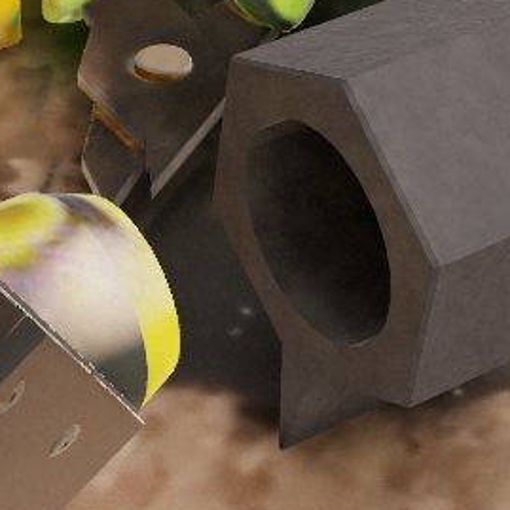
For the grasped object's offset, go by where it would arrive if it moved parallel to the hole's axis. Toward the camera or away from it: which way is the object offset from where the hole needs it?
Toward

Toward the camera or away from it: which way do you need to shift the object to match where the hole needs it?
Away

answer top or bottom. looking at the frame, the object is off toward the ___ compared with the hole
top
